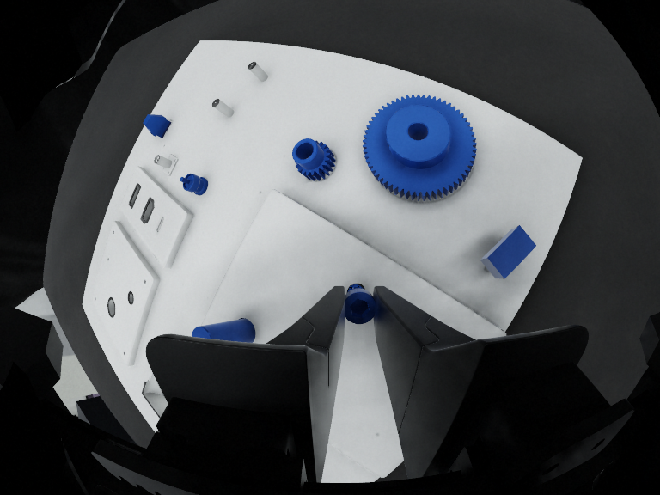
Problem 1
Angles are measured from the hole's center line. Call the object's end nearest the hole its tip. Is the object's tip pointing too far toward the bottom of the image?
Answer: No
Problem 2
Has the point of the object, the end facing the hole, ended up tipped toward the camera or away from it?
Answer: Away from it
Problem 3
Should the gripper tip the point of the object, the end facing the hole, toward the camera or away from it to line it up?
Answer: Toward the camera
